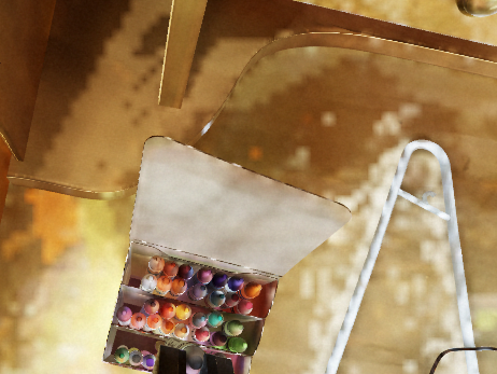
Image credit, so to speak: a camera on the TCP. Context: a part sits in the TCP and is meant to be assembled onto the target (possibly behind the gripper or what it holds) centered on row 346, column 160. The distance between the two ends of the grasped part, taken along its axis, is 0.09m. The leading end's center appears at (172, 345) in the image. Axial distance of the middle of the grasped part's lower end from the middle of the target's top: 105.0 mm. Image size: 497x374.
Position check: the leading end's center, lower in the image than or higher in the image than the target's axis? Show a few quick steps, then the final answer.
Leading end at (172, 345), target at (160, 346)
Gap along the axis ≈ 105.0 mm
Pushed straight on, it lands at (156, 343)
Its miss has a component of 3.0 px toward the top of the picture
Scale that way ≈ 1.5 px/mm
Offset = 3.0 / 1.5 = 2.0 mm
Answer: higher
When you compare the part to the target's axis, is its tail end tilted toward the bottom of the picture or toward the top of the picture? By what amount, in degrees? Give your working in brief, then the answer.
Leading end at (172, 345)
50 mm back along its center line: (182, 352)
If it were straight, that would be at (188, 348)
The difference has a component of 4.4 px toward the bottom of the picture
At about 3.07 px/mm, that's 4.4 / 3.07 = 1.4 mm
Its tail end leans asin(1.4 / 50) = 2° that way, so its leading end points toward the top of the picture
Answer: 2° down
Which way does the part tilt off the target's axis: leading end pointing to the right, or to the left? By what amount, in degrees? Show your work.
Leading end at (172, 345)
50 mm back along its center line: (182, 352)
If it were straight, that would be at (188, 348)
The difference has a component of 6.0 px to the left
At about 2.96 px/mm, that's 6.0 / 2.96 = 2.0 mm
Its tail end leans asin(2.0 / 50) = 2° that way, so its leading end points to the right
Answer: 2° right
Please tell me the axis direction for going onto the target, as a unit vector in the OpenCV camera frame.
[-0.15, 0.20, 0.97]
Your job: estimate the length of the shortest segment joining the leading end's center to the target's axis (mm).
3.5
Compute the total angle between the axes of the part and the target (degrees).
3
